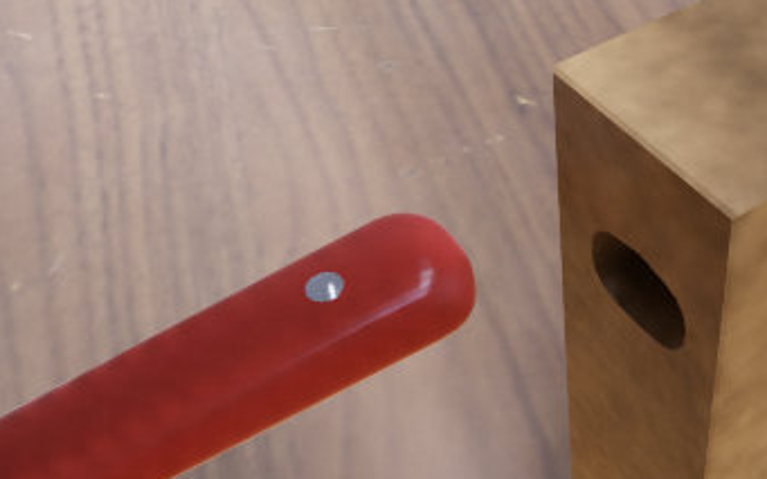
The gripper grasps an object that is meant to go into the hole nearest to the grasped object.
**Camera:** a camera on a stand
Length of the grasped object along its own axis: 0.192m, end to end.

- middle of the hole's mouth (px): [637, 289]
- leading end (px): [460, 251]
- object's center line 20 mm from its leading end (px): [306, 329]
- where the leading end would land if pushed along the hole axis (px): [576, 194]
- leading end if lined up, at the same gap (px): [523, 351]
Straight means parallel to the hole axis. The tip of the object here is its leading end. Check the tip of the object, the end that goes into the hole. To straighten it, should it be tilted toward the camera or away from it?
Away from it
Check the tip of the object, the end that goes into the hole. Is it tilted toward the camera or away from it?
Toward the camera
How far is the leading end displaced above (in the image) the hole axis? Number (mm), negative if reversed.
+14
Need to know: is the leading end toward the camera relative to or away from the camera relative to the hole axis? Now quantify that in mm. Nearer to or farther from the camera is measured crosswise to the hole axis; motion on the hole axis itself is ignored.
3 mm away
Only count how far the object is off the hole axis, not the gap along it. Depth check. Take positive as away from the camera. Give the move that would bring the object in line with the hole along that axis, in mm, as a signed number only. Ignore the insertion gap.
-3
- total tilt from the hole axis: 4°
